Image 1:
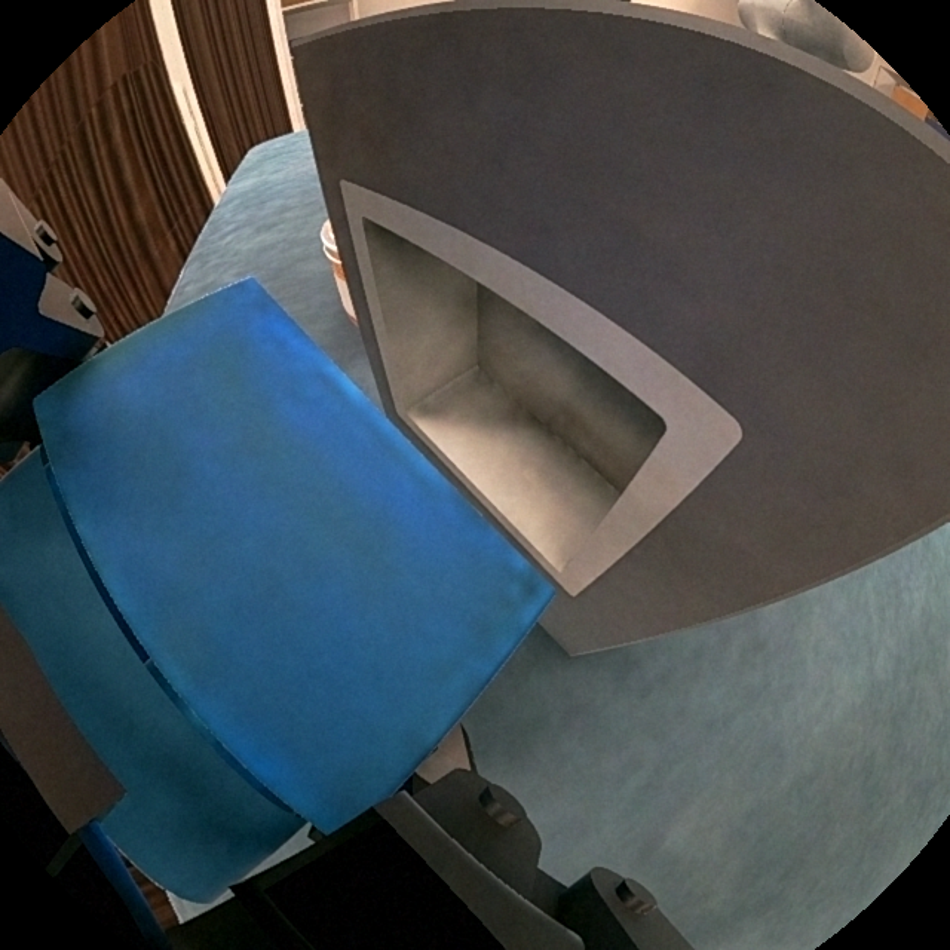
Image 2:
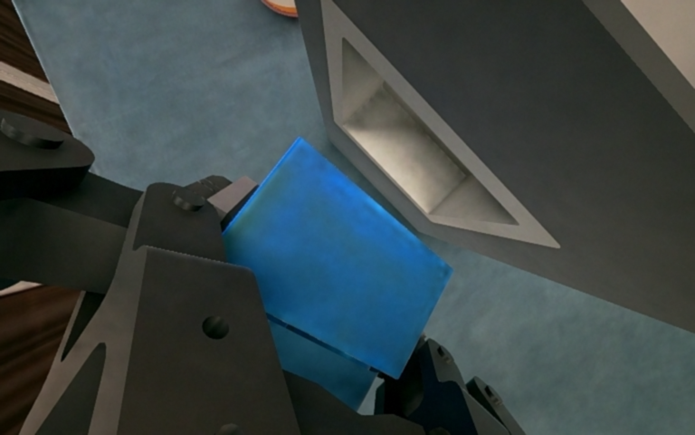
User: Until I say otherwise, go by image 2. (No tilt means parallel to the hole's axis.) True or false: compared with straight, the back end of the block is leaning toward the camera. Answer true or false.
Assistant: true
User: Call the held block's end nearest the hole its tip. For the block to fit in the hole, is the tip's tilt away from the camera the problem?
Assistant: Yes
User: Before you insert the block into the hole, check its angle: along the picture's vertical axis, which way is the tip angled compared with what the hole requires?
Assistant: Up
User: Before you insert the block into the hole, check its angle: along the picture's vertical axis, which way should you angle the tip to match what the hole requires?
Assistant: Down
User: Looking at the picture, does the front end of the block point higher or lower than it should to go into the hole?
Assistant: higher
